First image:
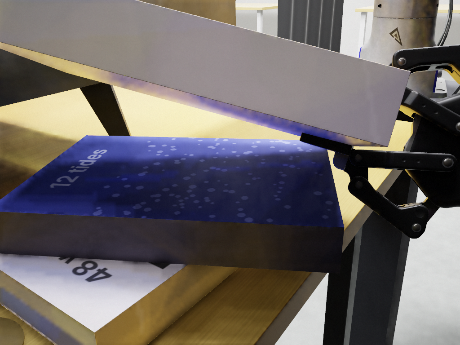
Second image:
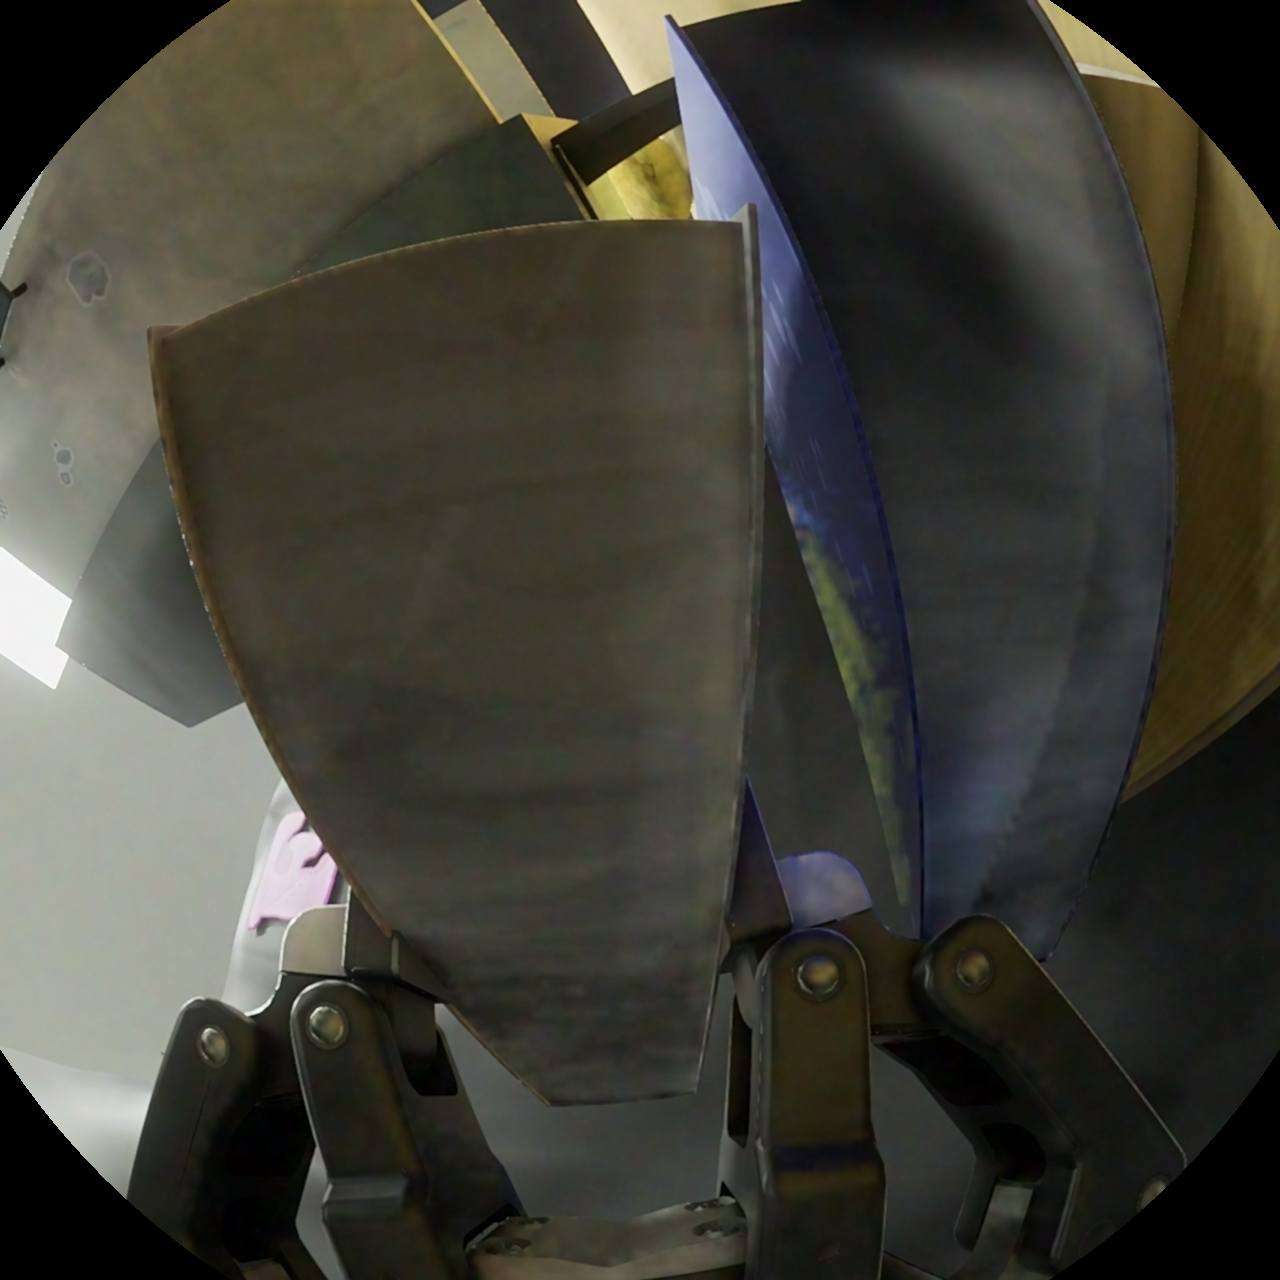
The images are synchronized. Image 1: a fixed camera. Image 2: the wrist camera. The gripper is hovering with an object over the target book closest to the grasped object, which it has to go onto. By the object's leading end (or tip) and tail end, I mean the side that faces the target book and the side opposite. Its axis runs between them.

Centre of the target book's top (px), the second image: (796, 500)
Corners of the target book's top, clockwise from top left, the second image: (659, 10), (805, 569), (915, 1002), (705, 292)
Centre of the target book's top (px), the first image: (183, 169)
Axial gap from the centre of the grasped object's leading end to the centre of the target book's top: 62.7 mm
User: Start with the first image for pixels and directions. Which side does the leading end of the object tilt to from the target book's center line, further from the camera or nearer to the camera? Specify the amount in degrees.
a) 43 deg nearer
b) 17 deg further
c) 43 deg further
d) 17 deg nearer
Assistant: d
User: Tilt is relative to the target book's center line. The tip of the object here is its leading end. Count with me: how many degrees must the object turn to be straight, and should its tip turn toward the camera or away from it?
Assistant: 17 degrees, away from the camera.
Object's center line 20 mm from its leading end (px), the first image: (188, 72)
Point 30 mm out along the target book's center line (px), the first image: (180, 135)
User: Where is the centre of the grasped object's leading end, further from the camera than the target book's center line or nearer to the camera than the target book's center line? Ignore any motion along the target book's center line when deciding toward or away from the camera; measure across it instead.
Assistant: Nearer
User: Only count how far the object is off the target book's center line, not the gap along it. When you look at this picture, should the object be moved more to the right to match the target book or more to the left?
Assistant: left
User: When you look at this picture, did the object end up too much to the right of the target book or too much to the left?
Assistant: right
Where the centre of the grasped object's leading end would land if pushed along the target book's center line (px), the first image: (186, 176)
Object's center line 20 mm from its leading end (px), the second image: (572, 607)
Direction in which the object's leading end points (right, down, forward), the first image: [-0.26, 0.96, 0.08]
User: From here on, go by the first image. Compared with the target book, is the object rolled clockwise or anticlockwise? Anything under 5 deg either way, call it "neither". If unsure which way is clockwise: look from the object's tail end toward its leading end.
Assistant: neither
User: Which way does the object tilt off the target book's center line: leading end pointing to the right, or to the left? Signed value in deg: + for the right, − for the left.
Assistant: -18
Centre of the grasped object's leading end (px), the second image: (630, 601)
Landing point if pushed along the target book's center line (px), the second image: (810, 545)
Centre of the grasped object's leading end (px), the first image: (181, 99)
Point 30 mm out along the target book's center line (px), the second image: (708, 528)
